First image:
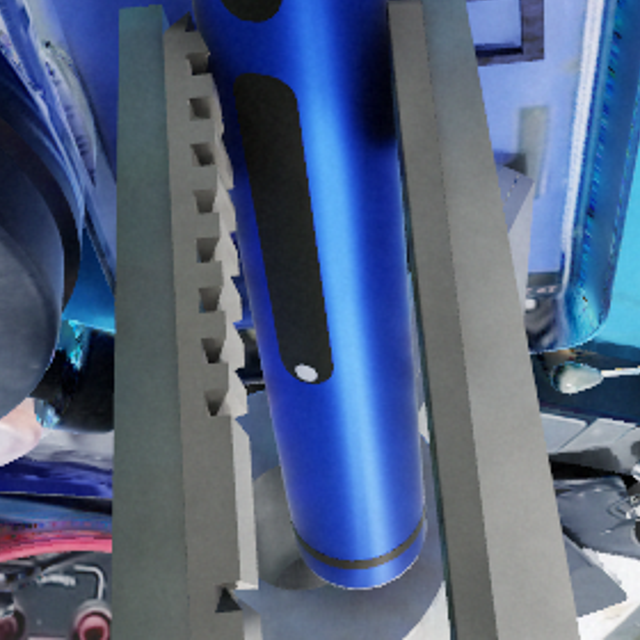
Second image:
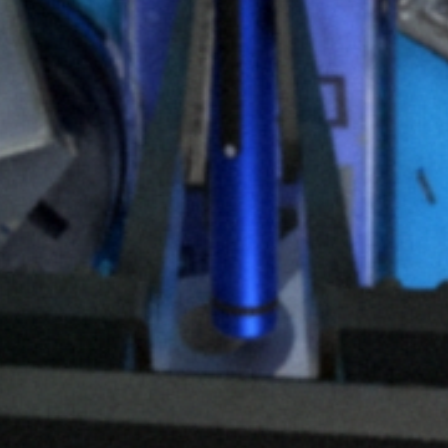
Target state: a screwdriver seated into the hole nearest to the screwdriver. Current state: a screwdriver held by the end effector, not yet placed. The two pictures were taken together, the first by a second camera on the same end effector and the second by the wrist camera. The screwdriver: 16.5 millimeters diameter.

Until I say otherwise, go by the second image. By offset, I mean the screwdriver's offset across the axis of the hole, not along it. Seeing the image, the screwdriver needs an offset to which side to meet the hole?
The left
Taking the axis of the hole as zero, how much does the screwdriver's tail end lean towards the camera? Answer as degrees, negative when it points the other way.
-13
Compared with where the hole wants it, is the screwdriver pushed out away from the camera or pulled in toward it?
Pulled in
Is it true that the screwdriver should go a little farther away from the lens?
Yes
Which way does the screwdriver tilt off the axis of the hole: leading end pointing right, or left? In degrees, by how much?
1° left
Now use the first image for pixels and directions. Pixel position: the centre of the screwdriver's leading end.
(361, 536)
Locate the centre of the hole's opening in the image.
(300, 523)
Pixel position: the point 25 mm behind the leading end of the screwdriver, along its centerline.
(345, 412)
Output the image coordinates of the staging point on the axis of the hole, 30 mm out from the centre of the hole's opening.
(274, 427)
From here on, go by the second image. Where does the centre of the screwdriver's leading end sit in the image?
(244, 325)
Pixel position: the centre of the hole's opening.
(213, 328)
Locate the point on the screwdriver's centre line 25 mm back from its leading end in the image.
(243, 215)
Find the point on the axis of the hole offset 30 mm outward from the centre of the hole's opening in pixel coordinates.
(210, 212)
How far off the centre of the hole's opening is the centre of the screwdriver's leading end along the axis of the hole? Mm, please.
4.2 mm
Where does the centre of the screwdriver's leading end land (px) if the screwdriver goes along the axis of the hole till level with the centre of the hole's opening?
(244, 341)
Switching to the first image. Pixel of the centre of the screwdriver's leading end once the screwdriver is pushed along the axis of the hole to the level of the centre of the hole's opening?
(363, 547)
